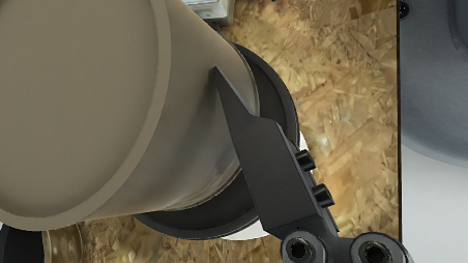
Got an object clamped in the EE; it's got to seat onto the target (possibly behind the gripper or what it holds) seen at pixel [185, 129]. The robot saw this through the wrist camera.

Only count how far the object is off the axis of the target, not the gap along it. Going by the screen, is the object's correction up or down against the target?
The correction is down on the screen.
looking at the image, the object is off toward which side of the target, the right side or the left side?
the left side
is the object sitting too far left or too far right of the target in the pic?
too far left
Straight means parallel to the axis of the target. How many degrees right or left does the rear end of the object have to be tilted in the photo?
6° right.
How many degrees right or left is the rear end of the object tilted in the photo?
6° left.
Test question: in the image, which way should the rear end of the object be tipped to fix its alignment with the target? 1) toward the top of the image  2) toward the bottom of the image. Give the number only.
1
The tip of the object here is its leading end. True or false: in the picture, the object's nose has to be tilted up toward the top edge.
False
